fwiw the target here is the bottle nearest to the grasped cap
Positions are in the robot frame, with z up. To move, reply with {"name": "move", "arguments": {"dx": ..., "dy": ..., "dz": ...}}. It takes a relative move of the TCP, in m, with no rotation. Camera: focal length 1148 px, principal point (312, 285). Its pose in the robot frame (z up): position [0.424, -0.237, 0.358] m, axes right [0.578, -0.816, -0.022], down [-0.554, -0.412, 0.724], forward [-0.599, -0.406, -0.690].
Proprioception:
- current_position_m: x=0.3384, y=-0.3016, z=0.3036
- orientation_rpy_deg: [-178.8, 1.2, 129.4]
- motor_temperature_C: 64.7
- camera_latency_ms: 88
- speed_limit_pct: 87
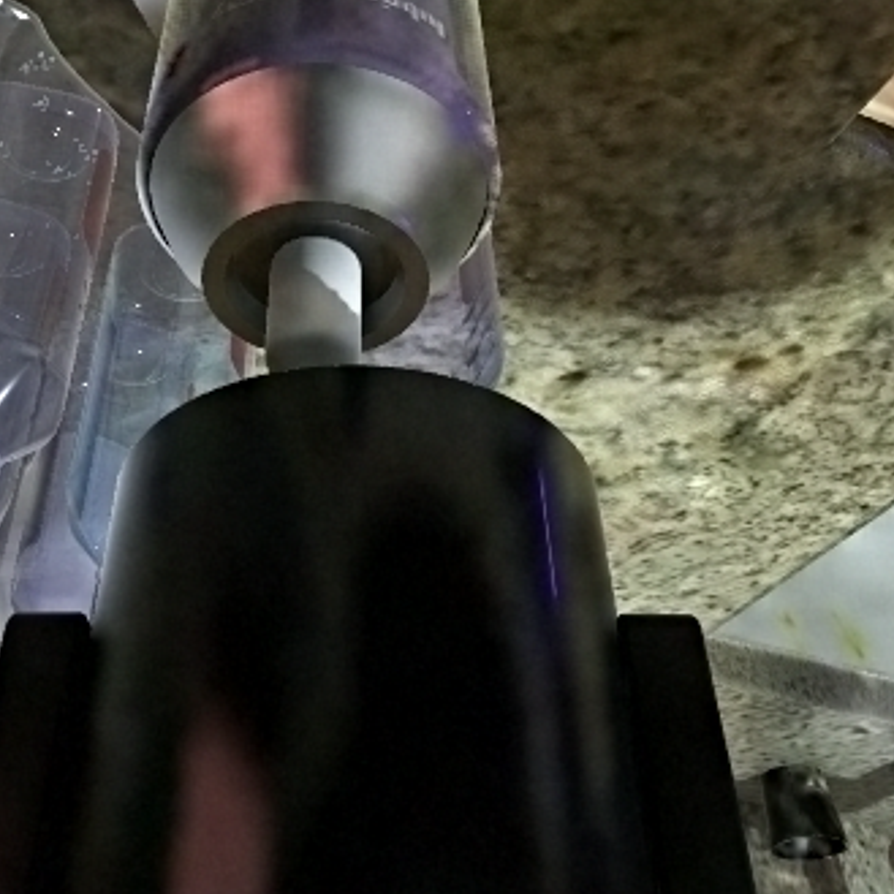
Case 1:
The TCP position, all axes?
x=0.3384, y=-0.3016, z=0.3036
